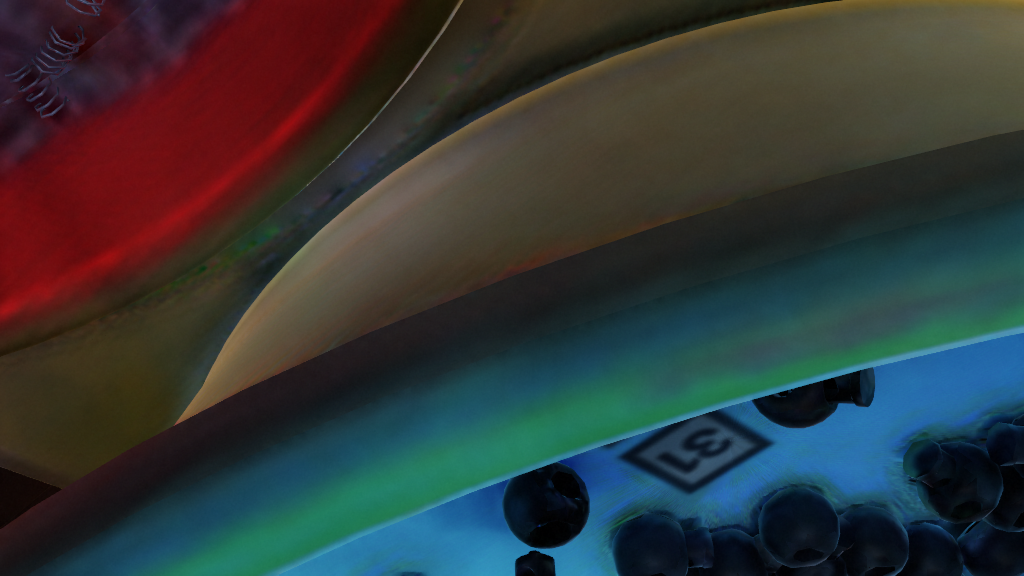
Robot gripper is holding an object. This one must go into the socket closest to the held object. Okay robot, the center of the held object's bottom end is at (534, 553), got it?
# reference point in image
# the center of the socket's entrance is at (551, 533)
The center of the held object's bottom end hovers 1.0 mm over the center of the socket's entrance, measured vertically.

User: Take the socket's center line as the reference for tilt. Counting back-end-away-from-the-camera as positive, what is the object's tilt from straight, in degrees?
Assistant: 3 degrees
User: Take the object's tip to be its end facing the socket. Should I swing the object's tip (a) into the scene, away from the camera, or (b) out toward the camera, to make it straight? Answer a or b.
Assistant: a
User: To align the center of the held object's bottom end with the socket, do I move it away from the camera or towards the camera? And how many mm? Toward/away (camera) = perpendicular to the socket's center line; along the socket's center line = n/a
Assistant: Towards, 5 mm
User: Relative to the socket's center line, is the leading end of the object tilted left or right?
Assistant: Right
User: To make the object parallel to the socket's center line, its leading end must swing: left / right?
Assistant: Left
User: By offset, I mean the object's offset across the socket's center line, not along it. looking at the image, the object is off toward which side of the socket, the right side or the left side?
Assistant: the left side
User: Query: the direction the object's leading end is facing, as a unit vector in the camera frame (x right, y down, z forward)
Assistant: [-0.04, -0.76, 0.64]
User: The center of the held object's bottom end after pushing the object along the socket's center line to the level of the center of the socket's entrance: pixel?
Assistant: (533, 548)
